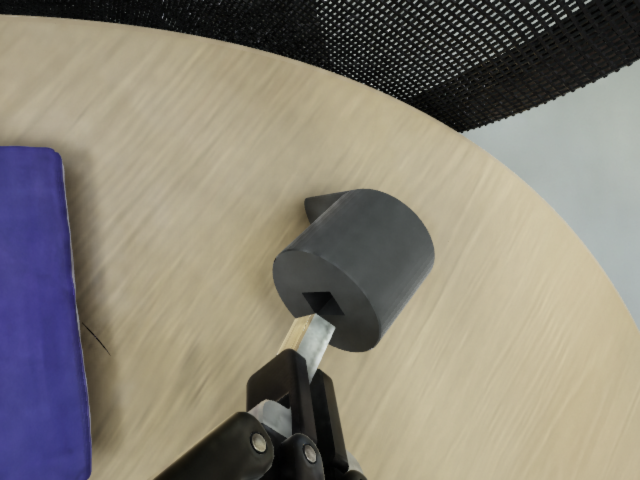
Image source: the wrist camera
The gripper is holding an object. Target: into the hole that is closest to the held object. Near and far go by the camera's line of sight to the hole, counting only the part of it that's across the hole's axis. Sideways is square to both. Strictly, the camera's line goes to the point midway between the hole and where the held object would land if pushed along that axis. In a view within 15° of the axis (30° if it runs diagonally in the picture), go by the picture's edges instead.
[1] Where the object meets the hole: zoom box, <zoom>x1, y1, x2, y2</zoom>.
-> <zoom>270, 280, 380, 390</zoom>
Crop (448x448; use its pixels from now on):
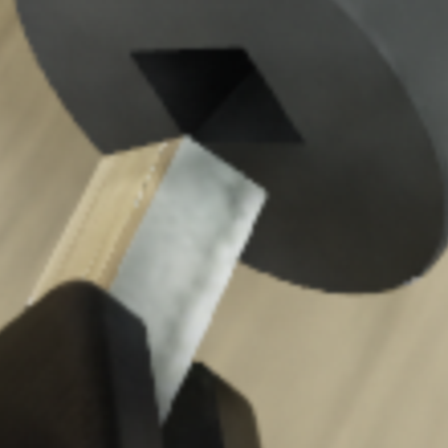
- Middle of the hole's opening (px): [214, 96]
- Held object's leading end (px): [184, 171]
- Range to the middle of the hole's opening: 18.3 cm
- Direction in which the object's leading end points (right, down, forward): [0.40, -0.76, 0.51]
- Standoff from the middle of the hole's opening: 8 mm
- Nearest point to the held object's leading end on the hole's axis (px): [163, 153]
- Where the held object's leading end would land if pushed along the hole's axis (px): [234, 113]
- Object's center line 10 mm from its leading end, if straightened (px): [118, 245]
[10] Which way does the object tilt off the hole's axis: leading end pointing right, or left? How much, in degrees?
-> 15 degrees left
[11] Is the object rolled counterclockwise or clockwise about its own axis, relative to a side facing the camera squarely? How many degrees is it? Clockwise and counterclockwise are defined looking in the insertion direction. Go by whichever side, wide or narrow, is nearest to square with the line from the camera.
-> 24 degrees clockwise
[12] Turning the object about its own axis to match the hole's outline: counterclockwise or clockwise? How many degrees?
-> 12 degrees clockwise
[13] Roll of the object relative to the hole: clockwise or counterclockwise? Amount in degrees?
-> 12 degrees counterclockwise
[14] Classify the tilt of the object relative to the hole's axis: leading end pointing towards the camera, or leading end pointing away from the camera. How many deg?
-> 6 degrees towards
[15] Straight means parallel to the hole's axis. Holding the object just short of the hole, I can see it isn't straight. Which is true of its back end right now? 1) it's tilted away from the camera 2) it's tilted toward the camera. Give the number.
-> 1
